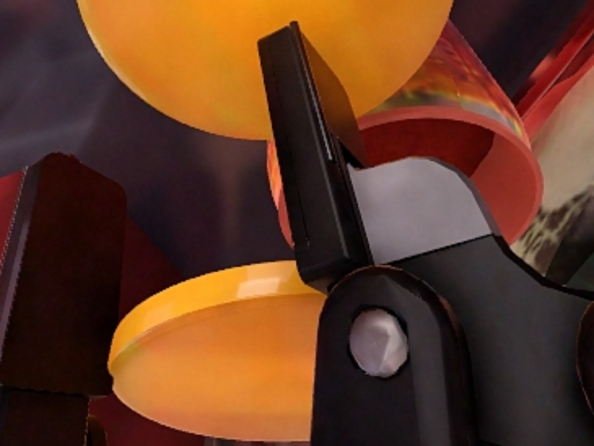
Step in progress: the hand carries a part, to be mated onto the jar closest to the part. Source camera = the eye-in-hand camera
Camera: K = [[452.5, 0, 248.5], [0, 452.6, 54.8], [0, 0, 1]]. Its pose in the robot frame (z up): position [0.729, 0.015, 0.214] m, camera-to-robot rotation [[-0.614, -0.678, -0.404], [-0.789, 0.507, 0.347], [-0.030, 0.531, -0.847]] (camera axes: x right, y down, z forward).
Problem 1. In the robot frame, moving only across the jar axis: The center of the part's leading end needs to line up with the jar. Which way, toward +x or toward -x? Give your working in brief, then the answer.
Move to the right ≈ 28.0 mm, along [-0.42, -0.91, 0.00]
Move further from the camera ≈ 4.7 mm, along [-0.91, 0.42, 0.00]
x: 28.0 × -0.42 + 4.7 × -0.91 = -16.0 mm
=> -x
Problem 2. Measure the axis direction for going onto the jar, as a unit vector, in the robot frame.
[0.00, 0.00, -1.00]
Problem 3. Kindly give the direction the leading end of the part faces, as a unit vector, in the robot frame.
[0.09, -0.01, -1.00]
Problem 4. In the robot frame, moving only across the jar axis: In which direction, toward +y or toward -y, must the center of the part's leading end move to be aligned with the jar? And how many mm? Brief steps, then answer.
Move to the right ≈ 28.0 mm, along [-0.42, -0.91, 0.00]
Move further from the camera ≈ 4.7 mm, along [-0.91, 0.42, 0.00]
y: 28.0 × -0.91 + 4.7 × 0.42 = -23.5 mm
=> -y, 23.5 mm
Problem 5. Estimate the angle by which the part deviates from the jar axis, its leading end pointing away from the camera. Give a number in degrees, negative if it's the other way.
-5
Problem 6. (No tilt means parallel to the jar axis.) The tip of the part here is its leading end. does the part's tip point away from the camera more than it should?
no
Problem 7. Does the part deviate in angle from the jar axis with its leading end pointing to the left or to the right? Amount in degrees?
Left, 2 degrees
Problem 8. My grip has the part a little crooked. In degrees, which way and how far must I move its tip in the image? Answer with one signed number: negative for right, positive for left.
-2°
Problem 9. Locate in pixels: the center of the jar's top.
(406, 211)
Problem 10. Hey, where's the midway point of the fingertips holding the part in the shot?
(181, 114)
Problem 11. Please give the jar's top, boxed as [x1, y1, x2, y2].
[277, 111, 544, 286]
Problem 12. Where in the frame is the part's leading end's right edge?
(481, 334)
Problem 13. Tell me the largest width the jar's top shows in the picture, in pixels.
269 px
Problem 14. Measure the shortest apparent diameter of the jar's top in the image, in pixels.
171 px
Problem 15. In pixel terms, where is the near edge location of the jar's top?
(398, 113)
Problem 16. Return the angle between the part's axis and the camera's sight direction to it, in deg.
70 degrees
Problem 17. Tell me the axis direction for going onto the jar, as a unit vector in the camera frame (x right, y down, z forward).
[0.03, -0.53, 0.85]
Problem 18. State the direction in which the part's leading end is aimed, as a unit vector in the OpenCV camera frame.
[-0.02, -0.59, 0.80]
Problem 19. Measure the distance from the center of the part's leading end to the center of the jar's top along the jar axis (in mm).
31.7 mm
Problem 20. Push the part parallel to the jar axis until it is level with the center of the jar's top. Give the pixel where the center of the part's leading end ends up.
(287, 214)
